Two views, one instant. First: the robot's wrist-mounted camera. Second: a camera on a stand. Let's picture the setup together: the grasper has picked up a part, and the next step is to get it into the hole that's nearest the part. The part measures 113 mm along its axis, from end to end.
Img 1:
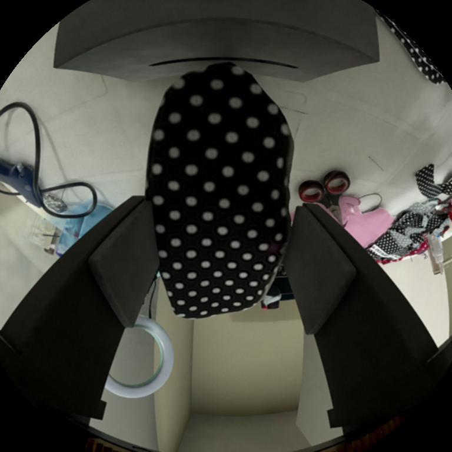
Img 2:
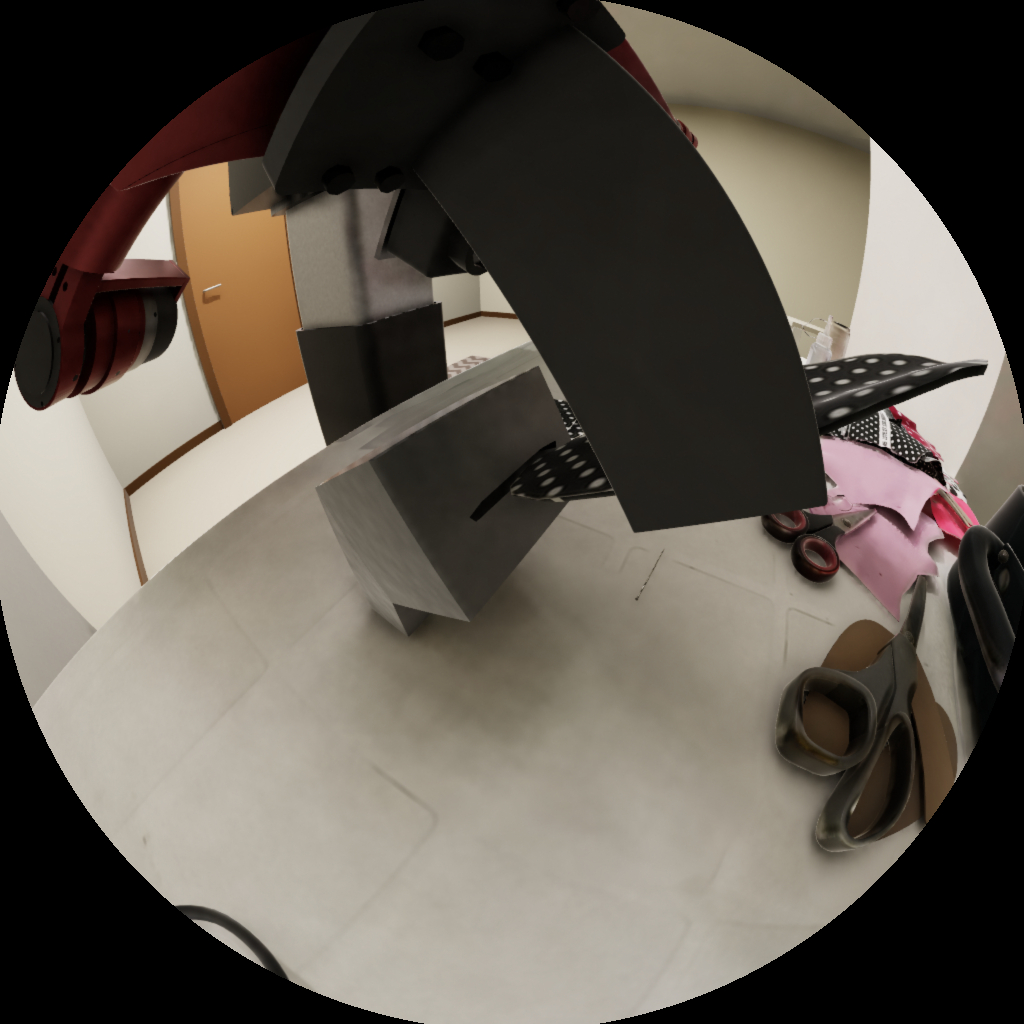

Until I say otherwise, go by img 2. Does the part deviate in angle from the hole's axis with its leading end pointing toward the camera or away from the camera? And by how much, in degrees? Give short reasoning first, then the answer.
If it were straight, the part would be seen about 50° from end-on
It's seen about 48° from end-on
Its rear end leans 50 - 48 = 2° toward the camera, so its leading end points away from the camera
=> 2 degrees away
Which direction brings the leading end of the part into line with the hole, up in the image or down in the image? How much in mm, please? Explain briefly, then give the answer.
Leading end at (523, 473), hole at (520, 474)
Gap along the axis ≈ 1.3 mm
Pushed straight in, it lands at (519, 474)
Its miss has a component of 0.1 px down in the image
Scale that way ≈ 3.43 px/mm
Offset = 0.1 / 3.43 = 0.0 mm
=> 0.0 mm
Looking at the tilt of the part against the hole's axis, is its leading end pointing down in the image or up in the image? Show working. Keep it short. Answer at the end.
Leading end at (523, 473)
50 mm back along its center line: (690, 423)
If it were straight, that would be at (696, 442)
The difference has a component of 19.4 px up in the image
At about 4.67 px/mm, that's 19.4 / 4.67 = 4.2 mm
Its rear end leans asin(4.2 / 50) = 5° that way, so its leading end points down in the image
=> down
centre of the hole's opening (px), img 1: (223, 58)
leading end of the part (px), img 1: (222, 62)
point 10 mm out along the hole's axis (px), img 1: (222, 87)
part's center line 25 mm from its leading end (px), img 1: (220, 137)
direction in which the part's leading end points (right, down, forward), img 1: [0.03, -0.88, -0.48]
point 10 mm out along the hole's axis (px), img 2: (547, 468)
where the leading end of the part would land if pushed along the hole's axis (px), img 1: (222, 58)
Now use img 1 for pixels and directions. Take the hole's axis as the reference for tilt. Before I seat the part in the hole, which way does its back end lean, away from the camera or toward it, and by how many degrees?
Toward the camera, by 5 degrees.
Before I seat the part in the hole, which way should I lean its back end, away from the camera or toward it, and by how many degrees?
Away from the camera, by 5 degrees.
